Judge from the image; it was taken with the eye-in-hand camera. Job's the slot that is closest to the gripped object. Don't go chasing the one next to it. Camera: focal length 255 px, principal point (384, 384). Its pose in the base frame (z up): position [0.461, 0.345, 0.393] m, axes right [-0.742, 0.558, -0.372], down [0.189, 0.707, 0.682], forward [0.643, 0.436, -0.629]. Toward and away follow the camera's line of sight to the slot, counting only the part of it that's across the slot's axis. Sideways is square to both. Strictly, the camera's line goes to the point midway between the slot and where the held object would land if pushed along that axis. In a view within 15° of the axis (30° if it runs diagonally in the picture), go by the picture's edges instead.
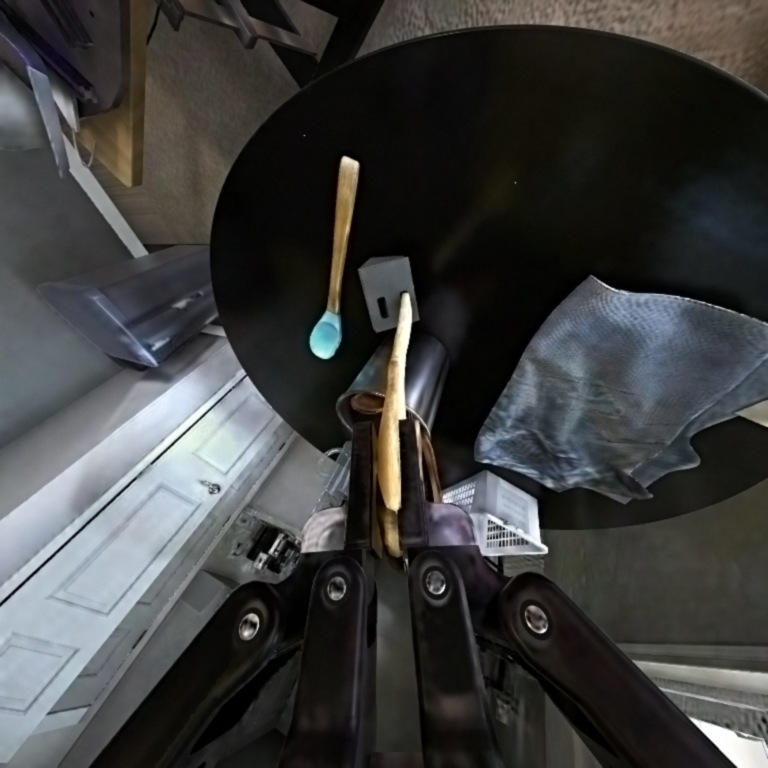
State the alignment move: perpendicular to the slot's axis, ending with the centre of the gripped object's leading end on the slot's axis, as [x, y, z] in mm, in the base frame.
[-0.4, 0.0, -0.3]
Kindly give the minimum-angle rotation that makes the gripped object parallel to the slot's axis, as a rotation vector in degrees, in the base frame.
[-3, -16, -2]
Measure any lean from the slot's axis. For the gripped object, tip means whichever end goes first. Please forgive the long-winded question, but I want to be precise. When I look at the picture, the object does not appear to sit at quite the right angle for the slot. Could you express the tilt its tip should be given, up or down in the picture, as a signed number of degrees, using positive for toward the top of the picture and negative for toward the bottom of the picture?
-12°
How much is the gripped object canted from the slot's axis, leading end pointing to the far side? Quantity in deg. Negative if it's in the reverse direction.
11
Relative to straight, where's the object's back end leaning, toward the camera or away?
It's leaning toward the camera.
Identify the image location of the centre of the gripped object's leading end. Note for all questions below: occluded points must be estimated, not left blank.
(406, 302)
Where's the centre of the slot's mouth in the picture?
(405, 301)
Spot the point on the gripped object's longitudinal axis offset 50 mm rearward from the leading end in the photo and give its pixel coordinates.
(405, 313)
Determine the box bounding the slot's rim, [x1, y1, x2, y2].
[400, 290, 410, 312]
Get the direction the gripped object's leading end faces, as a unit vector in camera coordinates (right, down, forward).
[0.10, -0.51, 0.85]
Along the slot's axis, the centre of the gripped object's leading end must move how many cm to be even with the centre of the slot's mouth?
Can't tell exactly from this far: roughly 0.00 to 3.60 cm. A closer look would help.
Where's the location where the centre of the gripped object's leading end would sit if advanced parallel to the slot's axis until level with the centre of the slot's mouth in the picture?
(405, 302)
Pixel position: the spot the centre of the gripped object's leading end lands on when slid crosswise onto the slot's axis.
(407, 302)
